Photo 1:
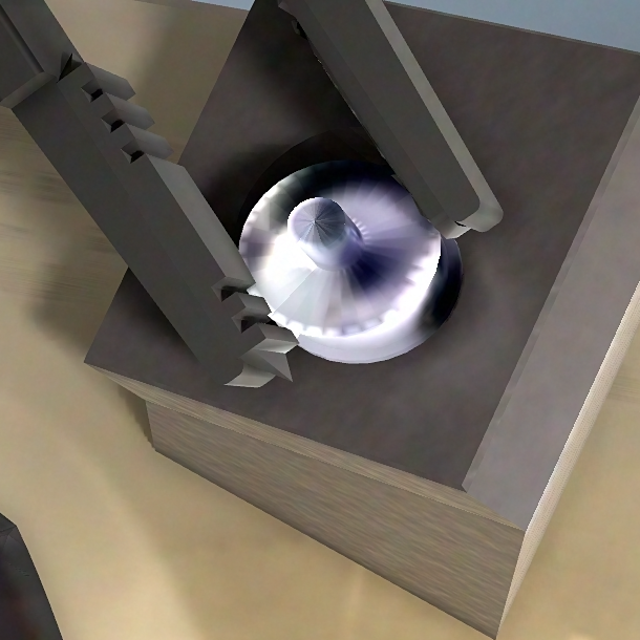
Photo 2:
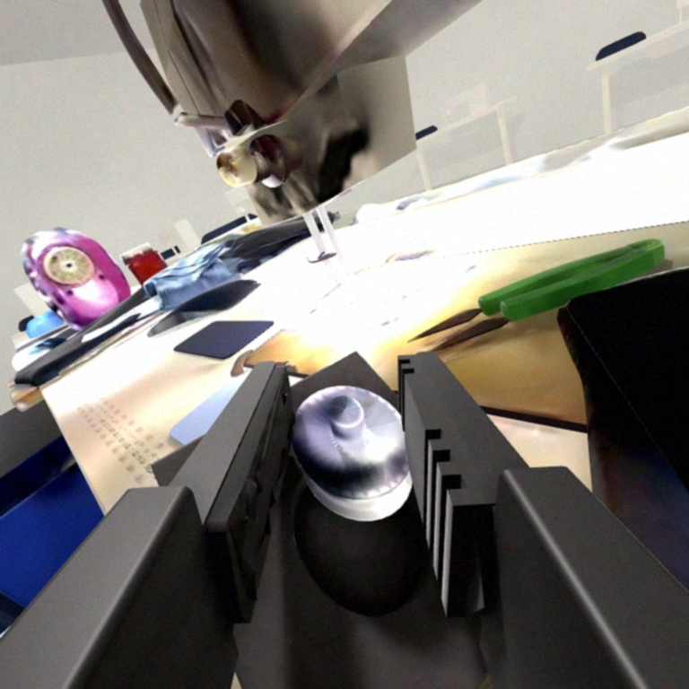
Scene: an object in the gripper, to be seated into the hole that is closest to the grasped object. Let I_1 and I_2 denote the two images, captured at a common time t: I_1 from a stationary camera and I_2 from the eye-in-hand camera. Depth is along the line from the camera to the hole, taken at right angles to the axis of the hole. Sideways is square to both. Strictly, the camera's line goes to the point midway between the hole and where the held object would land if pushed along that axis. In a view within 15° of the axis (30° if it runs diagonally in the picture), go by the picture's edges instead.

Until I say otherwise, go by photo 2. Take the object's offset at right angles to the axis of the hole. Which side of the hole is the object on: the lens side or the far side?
the far side
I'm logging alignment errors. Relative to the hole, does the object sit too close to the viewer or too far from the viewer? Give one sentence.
It sits too far from the viewer.
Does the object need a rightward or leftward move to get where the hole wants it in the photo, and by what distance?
Rightward, 5.3 mm
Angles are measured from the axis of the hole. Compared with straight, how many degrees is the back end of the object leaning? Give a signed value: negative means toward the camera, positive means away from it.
+4°
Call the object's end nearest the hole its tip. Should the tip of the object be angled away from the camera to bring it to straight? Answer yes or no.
yes
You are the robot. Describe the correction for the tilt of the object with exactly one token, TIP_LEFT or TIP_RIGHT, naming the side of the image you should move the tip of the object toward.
TIP_LEFT
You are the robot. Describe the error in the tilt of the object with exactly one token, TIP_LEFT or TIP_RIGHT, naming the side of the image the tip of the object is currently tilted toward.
TIP_RIGHT
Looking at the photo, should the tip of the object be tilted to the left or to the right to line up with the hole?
To the left.
